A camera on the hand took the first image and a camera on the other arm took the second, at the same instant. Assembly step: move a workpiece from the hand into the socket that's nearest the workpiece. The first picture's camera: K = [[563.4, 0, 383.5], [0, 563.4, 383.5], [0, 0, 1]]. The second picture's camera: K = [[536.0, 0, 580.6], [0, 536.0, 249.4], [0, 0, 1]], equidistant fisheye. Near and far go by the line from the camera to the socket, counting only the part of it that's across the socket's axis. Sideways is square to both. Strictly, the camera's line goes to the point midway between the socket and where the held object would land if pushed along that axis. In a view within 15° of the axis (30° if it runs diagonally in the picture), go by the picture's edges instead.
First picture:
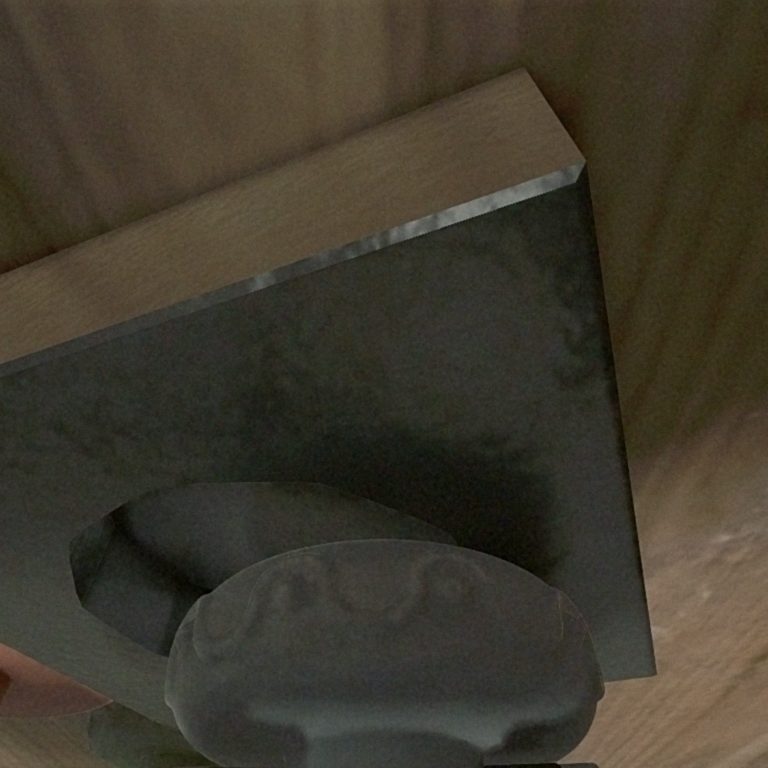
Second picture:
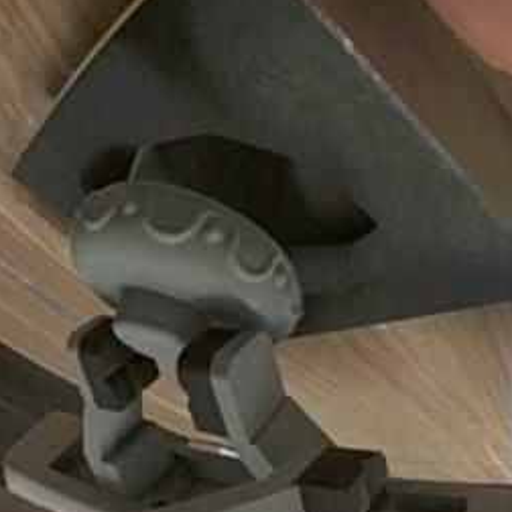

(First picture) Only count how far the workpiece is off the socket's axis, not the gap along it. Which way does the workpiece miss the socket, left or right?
right

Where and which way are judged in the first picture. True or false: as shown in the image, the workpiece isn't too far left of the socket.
True

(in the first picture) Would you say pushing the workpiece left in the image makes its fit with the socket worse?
No

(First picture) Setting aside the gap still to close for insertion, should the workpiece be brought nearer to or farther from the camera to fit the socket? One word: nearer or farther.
farther

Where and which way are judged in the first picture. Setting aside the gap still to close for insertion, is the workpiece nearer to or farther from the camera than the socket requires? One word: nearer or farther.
nearer

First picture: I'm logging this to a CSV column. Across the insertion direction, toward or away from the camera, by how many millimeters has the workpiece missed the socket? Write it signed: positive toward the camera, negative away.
2.0
